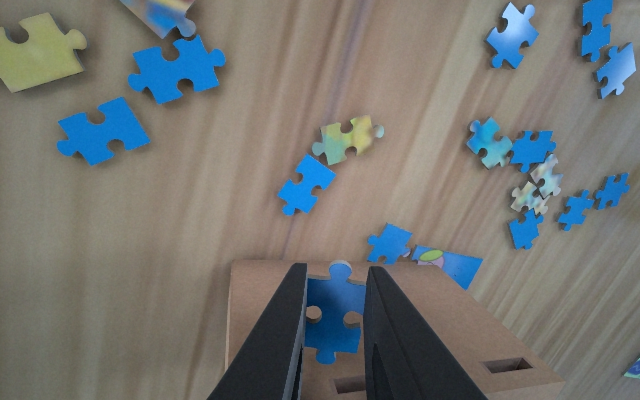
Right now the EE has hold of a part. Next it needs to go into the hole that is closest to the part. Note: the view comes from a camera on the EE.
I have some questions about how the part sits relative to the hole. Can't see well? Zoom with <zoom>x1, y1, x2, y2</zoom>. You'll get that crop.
<zoom>230, 180, 450, 400</zoom>
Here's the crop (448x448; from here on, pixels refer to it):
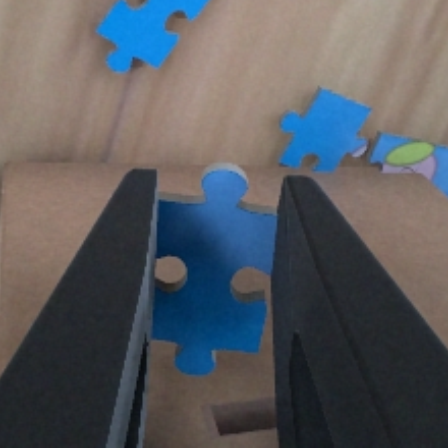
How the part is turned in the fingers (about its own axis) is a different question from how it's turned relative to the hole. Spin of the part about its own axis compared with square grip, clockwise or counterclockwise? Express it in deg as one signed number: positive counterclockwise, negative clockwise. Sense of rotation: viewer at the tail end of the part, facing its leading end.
-2
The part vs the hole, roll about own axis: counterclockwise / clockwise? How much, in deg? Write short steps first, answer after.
Across its leading end, its midline runs from (173, 367) to (212, 372)
Matched to the hole, that would run from (174, 372) to (211, 367)
So it's rolled about 18° clockwise
=> clockwise, 18 degrees
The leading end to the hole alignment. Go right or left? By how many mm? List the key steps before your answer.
Leading end at (192, 369), hole at (276, 412)
Gap along the axis ≈ 4.9 mm
Pushed straight in, it lands at (186, 397)
Its miss has a component of 91.8 px left
Scale that way ≈ 7.92 px/mm
Offset = 91.8 / 7.92 = 11.6 mm
=> right, 11.6 mm
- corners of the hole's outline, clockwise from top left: (210, 405), (327, 392), (341, 419), (219, 435)
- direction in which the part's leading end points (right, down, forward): [-0.12, 0.94, 0.32]
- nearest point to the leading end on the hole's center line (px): (285, 385)
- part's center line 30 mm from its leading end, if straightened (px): (242, 168)
